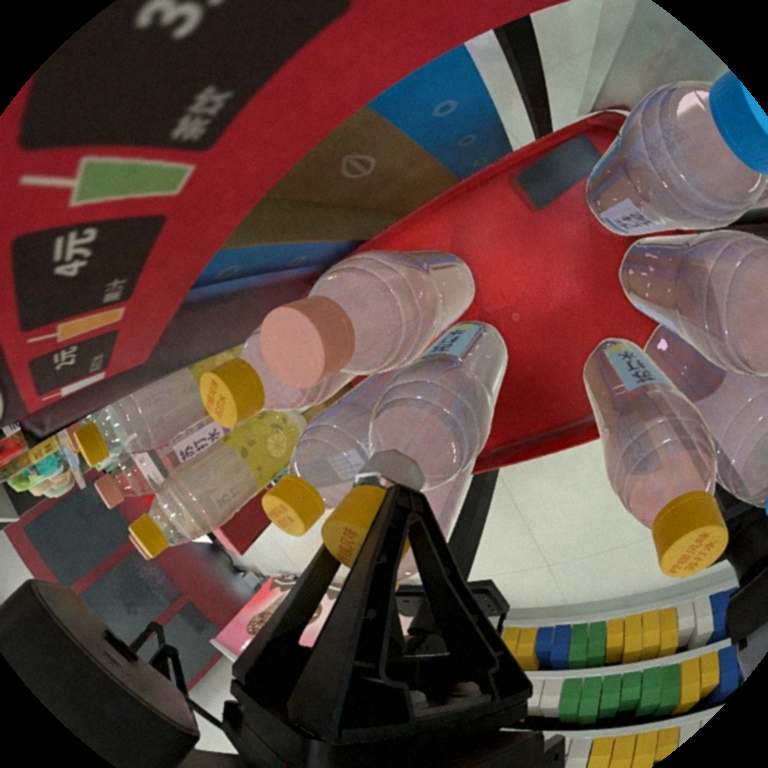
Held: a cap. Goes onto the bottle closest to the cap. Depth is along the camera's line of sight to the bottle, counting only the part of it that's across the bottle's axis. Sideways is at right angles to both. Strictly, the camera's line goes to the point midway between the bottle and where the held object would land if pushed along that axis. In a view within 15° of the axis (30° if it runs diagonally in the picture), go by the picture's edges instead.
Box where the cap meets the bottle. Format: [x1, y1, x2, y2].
[350, 460, 470, 580]
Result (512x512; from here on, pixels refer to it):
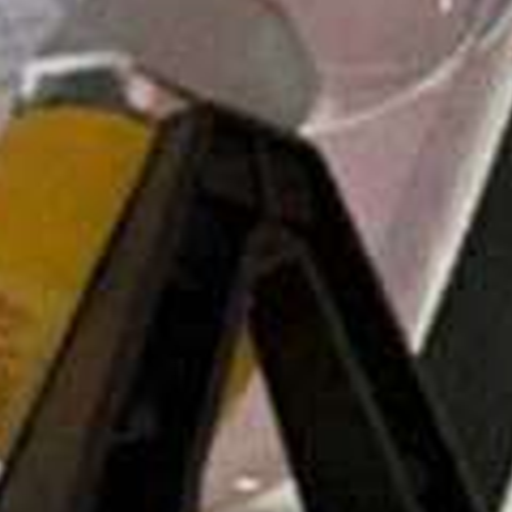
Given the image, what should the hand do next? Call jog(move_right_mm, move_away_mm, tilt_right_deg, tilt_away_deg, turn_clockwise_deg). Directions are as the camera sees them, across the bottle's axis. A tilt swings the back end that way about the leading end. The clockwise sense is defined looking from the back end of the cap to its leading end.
jog(-4.3, -3.4, 1, 1, 0)
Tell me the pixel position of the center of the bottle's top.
[129, 161]
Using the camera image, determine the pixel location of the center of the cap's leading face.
[129, 245]
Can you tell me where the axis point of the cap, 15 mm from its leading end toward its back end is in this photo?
[48, 360]
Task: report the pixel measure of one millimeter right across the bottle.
11.0
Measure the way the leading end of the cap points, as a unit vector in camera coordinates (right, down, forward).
[0.44, -0.36, 0.82]
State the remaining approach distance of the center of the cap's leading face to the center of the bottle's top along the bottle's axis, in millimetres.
5.4 mm
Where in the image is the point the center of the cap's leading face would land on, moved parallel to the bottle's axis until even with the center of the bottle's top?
[155, 206]
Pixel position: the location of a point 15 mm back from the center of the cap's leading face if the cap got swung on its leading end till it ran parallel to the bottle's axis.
[50, 363]
